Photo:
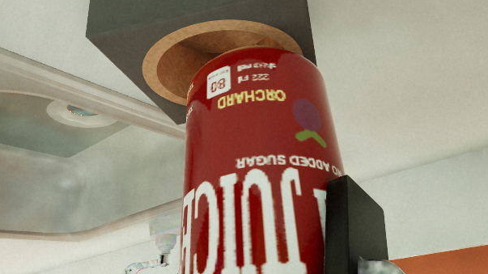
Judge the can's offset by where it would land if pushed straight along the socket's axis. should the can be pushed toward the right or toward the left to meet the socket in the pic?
toward the left
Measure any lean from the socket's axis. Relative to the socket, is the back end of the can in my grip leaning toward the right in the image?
No
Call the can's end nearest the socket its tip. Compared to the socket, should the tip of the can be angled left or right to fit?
Left.
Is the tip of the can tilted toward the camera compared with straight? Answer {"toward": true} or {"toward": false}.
{"toward": false}
